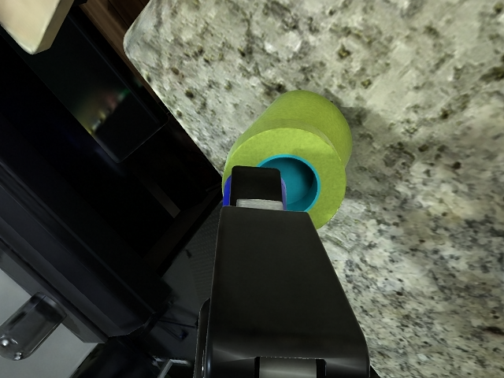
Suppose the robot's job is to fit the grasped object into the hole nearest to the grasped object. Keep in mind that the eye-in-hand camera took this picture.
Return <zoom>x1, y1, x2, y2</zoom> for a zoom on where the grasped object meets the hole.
<zoom>140, 90, 340, 290</zoom>
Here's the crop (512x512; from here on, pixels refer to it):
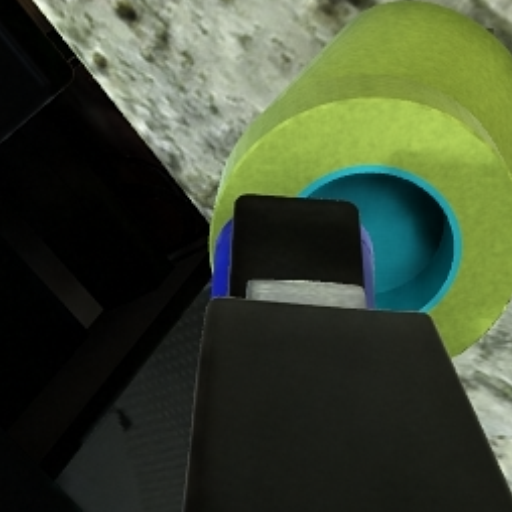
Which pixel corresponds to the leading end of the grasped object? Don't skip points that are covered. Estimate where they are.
(293, 254)
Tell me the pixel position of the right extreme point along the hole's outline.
(454, 247)
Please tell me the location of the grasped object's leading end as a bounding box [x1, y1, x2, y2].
[215, 196, 373, 304]
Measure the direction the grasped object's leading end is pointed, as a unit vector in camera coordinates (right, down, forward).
[0.02, -0.73, 0.68]
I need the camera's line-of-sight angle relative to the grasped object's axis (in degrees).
46.8
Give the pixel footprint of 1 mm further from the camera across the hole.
4.4
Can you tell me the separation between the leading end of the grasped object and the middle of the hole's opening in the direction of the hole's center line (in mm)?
8.0
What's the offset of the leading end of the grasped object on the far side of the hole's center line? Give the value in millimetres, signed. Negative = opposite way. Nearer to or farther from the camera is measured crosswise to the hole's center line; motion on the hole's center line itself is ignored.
-4.7
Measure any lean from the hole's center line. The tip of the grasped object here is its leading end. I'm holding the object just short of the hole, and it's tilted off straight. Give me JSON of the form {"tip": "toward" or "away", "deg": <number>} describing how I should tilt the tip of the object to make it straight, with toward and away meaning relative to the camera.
{"tip": "away", "deg": 20.0}
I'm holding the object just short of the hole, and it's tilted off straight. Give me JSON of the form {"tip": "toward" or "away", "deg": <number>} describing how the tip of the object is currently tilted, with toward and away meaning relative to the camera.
{"tip": "toward", "deg": 20.0}
